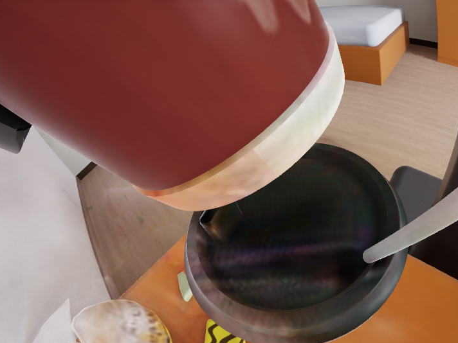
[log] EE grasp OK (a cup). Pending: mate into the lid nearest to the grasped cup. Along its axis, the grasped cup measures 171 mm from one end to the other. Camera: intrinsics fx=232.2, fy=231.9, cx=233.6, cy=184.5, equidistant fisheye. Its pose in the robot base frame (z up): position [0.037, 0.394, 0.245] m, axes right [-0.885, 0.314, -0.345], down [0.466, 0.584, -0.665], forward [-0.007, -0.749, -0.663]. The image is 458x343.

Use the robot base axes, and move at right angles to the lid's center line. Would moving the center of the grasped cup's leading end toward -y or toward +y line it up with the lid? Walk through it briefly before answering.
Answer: Move to the right ≈ 4.3 mm, along [-0.98, 0.21, 0.00]
Move further from the camera ≈ -10.4 mm, along [-0.21, -0.98, 0.00]
y: 4.3 × 0.21 + -10.4 × -0.98 = 11.1 mm
Final answer: +y

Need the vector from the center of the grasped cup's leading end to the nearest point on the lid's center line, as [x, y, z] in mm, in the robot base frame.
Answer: [-2.1, 11.1, 0.0]

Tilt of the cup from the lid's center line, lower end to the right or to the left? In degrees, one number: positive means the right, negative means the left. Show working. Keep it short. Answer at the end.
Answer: Lower end at [233, 108]
30 mm back along its center line: [159, 29]
If it were straight, that would be at [190, 9]
The difference has a component of 35.5 px to the left
At about 4.23 px/mm, that's 35.5 / 4.23 = 8.4 mm
Its top leans asin(8.4 / 30) = 16° that way, so its lower end points to the right
Final answer: 16

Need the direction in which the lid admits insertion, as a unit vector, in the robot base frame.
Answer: [0.00, 0.00, -1.00]

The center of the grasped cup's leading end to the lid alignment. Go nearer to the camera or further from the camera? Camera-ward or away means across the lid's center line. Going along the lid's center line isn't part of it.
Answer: nearer

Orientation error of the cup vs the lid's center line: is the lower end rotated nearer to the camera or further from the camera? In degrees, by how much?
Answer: further, 5°

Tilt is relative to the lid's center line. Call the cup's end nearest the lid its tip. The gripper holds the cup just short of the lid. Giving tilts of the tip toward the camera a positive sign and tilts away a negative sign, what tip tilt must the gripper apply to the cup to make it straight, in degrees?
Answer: +5°

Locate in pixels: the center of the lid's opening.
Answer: [286, 212]

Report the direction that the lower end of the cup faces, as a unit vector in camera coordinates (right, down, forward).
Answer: [0.58, 0.49, 0.65]

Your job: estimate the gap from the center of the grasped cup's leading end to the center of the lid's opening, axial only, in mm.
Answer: 38.9 mm

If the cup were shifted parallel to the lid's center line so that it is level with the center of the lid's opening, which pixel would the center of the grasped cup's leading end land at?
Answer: [268, 195]
